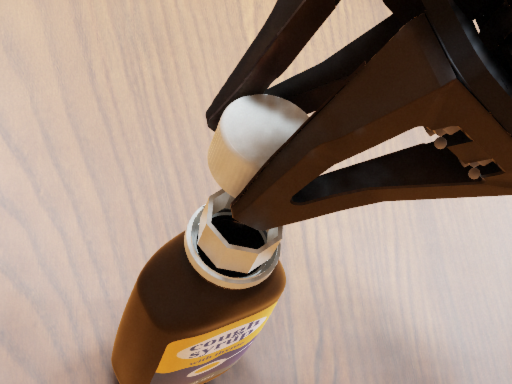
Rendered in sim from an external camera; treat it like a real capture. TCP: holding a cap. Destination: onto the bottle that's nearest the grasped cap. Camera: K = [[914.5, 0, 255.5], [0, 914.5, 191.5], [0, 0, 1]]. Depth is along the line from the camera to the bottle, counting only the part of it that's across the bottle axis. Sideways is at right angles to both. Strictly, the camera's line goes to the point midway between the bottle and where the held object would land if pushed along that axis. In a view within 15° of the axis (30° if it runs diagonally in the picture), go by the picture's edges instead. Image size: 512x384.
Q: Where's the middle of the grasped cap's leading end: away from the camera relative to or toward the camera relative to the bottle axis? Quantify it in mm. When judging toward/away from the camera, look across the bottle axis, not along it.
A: Away, 11.8 mm
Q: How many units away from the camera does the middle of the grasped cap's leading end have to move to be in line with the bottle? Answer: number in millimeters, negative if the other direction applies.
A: -11.8
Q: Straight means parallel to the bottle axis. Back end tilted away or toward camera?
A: away
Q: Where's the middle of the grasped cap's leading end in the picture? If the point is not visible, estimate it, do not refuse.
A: (257, 164)
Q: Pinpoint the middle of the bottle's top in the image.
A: (245, 217)
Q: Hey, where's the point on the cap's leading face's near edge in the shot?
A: (239, 200)
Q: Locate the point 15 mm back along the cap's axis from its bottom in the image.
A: (270, 132)
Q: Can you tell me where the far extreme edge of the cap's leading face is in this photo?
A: (273, 131)
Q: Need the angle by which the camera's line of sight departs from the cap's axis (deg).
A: 40.8 degrees
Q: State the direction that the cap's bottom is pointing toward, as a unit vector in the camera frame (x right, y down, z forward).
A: [-0.25, 0.58, 0.77]
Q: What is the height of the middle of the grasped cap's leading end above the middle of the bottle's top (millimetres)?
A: 9.7 mm
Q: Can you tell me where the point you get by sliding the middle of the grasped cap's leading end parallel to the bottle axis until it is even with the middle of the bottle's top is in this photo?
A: (248, 182)
